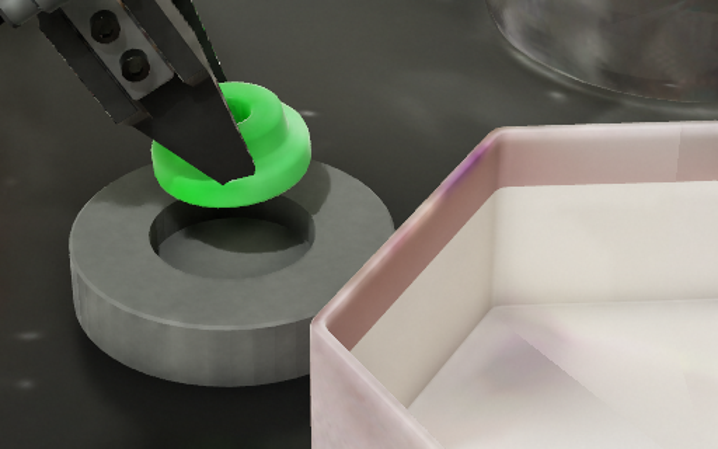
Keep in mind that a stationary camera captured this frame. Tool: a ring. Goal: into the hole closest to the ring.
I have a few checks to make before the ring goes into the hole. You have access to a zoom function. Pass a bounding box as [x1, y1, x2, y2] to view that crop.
[40, 40, 370, 370]
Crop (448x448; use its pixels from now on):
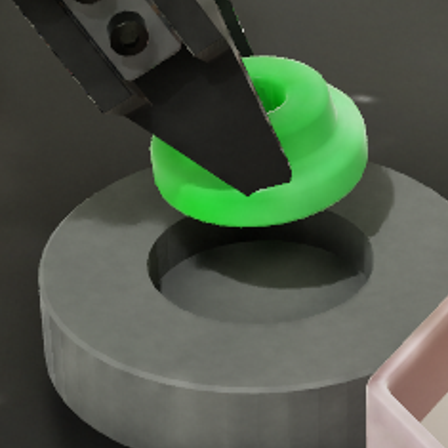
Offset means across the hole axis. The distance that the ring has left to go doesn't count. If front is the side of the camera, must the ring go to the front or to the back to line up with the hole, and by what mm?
To the front, 5 mm.
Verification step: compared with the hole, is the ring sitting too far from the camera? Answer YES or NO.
YES
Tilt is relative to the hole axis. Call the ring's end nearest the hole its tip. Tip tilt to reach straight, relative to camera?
2.9° toward the camera.
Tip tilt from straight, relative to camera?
2.9° away from the camera.
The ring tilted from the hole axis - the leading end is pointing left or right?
right
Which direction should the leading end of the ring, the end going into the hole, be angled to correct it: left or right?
left
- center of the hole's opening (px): (260, 260)
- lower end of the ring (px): (261, 166)
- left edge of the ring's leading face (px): (154, 176)
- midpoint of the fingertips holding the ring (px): (269, 132)
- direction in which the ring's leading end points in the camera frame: [0.06, 0.80, 0.59]
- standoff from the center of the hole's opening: 14 mm
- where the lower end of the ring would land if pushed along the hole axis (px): (263, 242)
